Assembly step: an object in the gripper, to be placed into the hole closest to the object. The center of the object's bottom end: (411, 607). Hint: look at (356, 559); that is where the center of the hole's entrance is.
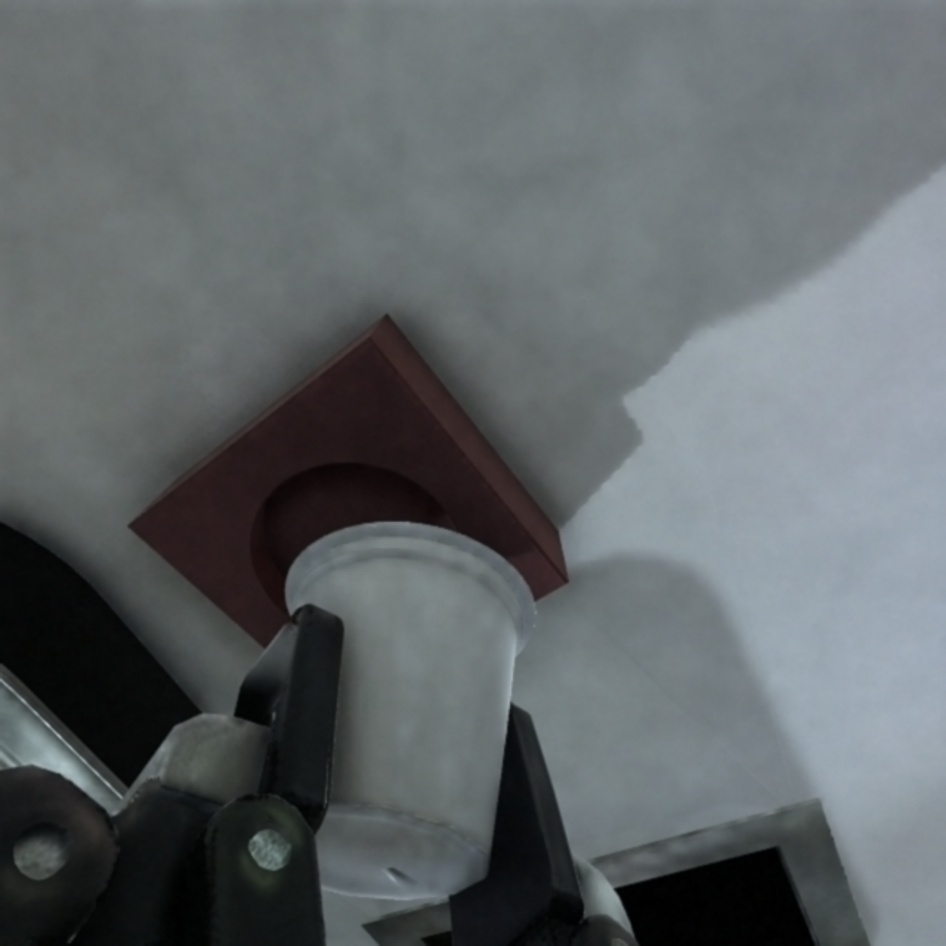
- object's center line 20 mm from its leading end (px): (394, 696)
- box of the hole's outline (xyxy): [249, 462, 462, 642]
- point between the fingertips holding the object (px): (394, 688)
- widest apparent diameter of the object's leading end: 251 px
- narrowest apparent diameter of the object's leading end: 158 px
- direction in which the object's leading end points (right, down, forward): [0.07, -0.63, 0.77]

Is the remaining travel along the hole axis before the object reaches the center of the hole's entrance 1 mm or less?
no
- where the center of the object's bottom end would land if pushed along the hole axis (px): (421, 546)
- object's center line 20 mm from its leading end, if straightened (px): (398, 679)

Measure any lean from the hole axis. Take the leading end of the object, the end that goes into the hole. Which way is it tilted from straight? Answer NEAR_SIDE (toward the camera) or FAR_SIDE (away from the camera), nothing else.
NEAR_SIDE

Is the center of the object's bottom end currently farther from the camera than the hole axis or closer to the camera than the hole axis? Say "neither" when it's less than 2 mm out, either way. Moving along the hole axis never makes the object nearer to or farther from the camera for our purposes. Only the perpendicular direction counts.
closer
